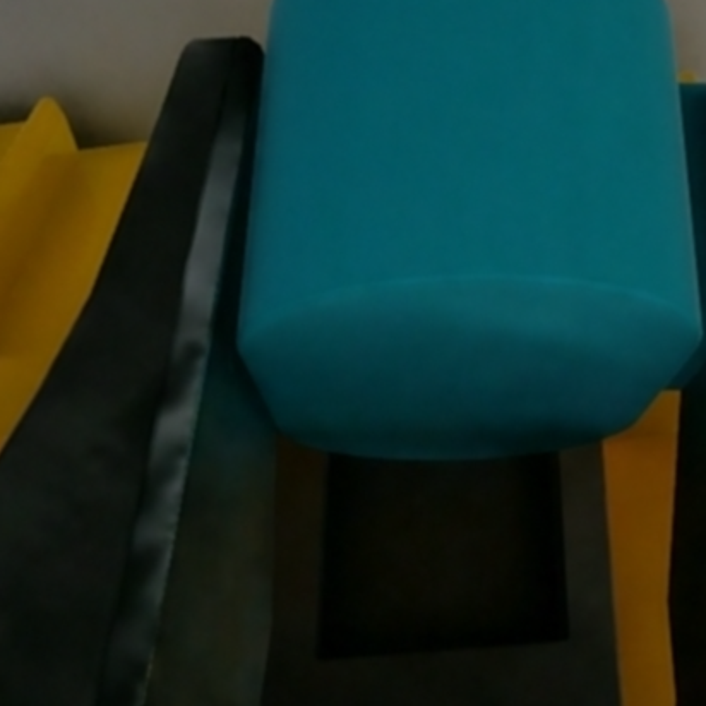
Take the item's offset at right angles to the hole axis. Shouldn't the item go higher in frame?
No
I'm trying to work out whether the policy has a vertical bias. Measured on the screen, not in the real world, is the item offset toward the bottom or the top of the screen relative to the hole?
Top
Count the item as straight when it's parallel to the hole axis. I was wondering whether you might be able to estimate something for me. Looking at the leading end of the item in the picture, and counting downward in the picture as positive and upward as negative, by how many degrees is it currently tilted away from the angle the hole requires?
-3°
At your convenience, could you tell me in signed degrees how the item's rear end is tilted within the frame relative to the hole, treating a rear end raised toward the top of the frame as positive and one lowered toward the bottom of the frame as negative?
-3°
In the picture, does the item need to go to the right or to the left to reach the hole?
It needs to go to the right.
